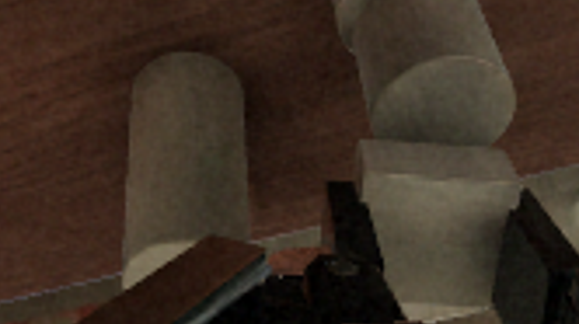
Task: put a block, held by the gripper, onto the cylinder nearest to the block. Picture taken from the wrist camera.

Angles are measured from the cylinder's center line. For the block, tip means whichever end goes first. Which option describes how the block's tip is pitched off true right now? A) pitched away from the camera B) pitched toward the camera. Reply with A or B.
A
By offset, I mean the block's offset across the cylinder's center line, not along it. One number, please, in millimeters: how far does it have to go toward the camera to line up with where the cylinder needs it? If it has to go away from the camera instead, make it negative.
+15.6 mm
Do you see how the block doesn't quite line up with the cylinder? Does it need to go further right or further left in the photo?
It needs to go further right.
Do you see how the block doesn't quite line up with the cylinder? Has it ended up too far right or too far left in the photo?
It's ended up too far left.
